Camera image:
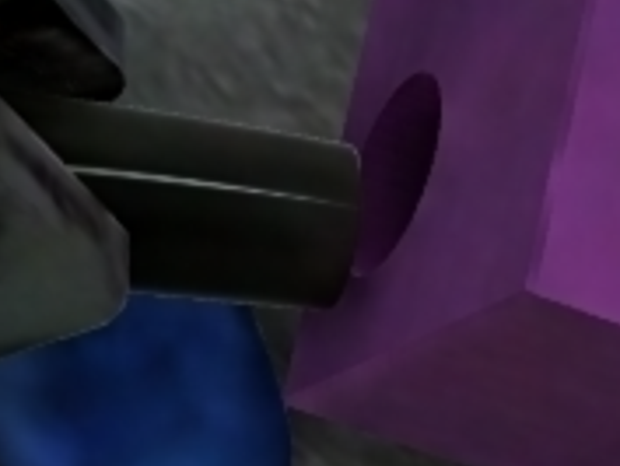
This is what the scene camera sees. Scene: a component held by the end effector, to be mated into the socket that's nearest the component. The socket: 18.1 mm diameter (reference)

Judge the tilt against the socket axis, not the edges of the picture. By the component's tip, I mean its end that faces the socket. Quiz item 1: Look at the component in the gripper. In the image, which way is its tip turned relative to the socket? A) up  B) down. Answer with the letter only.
A

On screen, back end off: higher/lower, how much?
Lower, 11°

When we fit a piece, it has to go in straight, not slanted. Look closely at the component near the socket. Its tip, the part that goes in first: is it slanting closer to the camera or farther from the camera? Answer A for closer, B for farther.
A

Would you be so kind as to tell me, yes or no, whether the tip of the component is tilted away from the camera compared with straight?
No

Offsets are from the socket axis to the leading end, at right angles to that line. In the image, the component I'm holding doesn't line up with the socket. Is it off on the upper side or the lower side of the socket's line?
lower

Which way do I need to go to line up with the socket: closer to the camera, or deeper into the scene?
Closer to the camera.

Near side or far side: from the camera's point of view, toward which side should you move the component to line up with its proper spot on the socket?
Near side

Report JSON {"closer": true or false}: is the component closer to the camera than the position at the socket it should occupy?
{"closer": false}
